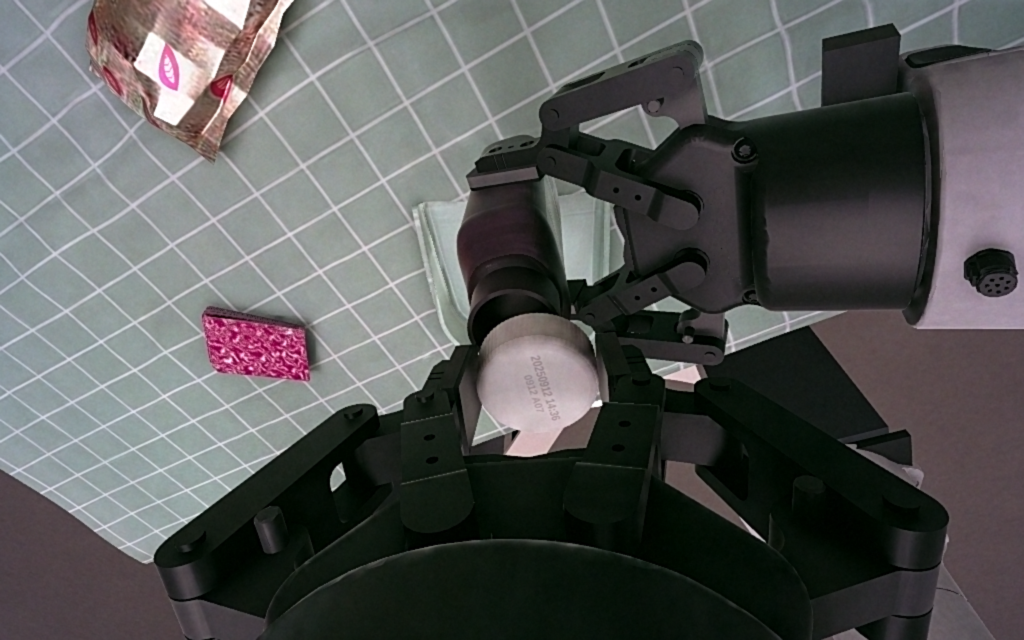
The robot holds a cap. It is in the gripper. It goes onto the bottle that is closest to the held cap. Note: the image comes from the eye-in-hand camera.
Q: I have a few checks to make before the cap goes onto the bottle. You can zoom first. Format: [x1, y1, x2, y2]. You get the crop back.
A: [400, 210, 660, 470]
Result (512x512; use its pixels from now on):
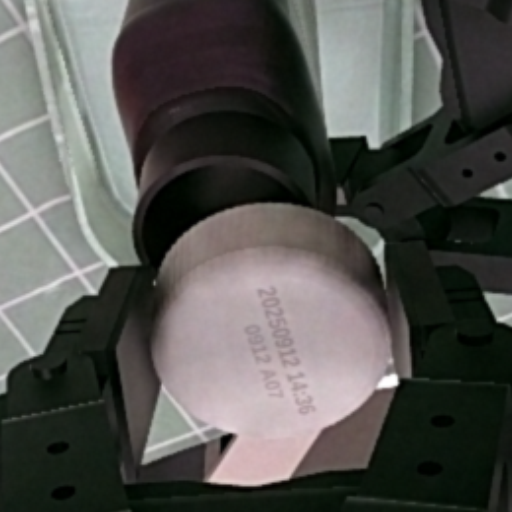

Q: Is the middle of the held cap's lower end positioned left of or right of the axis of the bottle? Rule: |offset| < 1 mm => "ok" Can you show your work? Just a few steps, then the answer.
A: Leading end at [269, 298], bottle at [224, 236]
Gap along the axis ≈ 10.8 mm
Pushed straight on, it lands at [268, 263]
Its miss has a component of 44.9 px right
Scale that way ≈ 5.3 px/mm
Offset = 44.9 / 5.3 = 8.5 mm
Answer: Right

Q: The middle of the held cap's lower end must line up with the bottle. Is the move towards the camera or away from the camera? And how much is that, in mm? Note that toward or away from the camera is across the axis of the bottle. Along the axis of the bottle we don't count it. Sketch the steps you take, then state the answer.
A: Leading end at [269, 298], bottle at [224, 236]
Gap along the axis ≈ 10.8 mm
Pushed straight on, it lands at [268, 263]
Its miss has a component of 25.5 px away from the camera
Scale that way ≈ 4.34 px/mm
Offset = 25.5 / 4.34 = 5.9 mm
Answer: 5.9 mm towards
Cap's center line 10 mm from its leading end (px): [270, 333]
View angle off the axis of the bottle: 34°
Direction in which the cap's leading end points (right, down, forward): [0.02, -0.54, 0.84]
